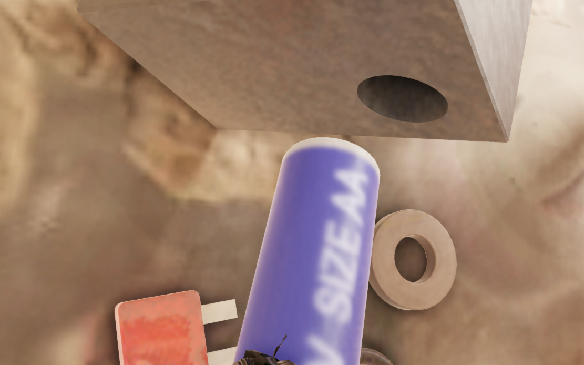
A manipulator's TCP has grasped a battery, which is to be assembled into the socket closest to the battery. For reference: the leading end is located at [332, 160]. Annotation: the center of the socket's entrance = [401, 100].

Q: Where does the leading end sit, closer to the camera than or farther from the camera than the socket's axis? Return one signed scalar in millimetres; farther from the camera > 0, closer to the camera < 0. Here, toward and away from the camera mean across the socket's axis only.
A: -4.9
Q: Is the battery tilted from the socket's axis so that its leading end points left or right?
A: left
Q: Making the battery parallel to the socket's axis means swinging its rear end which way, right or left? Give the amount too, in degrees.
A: left, 5.4°
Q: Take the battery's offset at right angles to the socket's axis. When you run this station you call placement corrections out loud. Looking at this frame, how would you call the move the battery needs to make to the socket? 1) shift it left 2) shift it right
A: 2
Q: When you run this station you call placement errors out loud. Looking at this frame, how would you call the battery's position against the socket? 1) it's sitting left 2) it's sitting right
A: 1
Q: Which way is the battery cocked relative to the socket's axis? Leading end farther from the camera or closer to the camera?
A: farther
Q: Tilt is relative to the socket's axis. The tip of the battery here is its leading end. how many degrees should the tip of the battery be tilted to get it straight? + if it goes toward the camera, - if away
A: +17.2°
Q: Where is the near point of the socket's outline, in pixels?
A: [409, 78]
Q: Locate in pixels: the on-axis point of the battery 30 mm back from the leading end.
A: [298, 351]
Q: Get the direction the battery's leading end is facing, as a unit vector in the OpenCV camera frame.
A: [0.15, -0.78, 0.61]
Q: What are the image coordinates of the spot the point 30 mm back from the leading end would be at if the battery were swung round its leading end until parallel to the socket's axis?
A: [276, 359]
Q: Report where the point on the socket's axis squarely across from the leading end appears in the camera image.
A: [381, 183]
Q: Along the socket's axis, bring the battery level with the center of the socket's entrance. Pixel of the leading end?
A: [356, 74]
